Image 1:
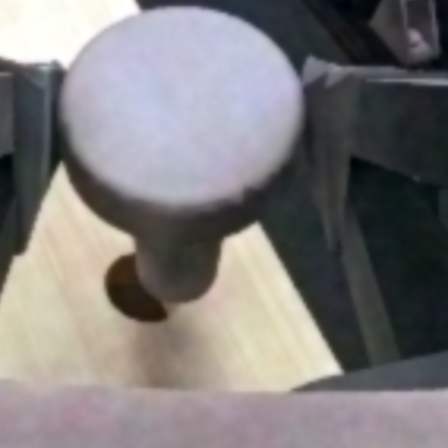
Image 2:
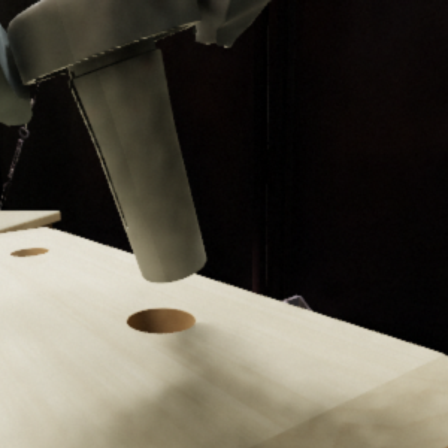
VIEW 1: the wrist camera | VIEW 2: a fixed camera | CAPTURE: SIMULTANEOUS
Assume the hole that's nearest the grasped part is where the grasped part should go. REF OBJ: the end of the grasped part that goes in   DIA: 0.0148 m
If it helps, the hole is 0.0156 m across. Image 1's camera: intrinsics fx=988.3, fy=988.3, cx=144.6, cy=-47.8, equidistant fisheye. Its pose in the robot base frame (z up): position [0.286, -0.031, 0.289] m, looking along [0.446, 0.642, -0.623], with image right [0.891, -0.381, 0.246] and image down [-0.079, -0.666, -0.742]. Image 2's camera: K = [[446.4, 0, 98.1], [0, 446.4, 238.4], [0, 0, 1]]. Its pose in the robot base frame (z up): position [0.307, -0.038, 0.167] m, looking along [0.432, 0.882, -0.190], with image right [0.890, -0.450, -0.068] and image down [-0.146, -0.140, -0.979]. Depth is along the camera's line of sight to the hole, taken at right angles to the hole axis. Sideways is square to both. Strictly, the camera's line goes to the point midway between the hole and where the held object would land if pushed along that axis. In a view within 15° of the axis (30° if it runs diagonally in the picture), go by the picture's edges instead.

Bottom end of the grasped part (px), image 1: (177, 268)
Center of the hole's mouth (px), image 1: (144, 287)
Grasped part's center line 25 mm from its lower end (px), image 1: (179, 204)
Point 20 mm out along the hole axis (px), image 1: (172, 231)
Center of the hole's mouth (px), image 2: (160, 320)
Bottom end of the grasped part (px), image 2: (173, 266)
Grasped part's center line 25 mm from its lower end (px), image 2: (141, 157)
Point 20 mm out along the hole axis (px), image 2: (157, 234)
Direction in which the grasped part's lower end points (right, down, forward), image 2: [0.32, 0.89, 0.32]
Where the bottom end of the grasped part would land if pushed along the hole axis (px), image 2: (175, 324)
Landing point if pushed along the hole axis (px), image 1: (158, 303)

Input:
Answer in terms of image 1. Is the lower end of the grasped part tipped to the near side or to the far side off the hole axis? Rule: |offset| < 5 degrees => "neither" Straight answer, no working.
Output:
Far side

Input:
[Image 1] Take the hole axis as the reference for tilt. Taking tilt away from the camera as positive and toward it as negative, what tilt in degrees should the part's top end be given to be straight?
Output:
+13°

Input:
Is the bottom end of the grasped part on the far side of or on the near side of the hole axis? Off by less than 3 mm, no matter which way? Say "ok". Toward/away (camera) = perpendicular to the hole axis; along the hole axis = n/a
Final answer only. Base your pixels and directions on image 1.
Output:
ok

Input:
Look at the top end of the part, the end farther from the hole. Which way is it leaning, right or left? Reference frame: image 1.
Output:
Left

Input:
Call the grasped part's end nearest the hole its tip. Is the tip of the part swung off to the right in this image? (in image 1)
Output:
Yes.
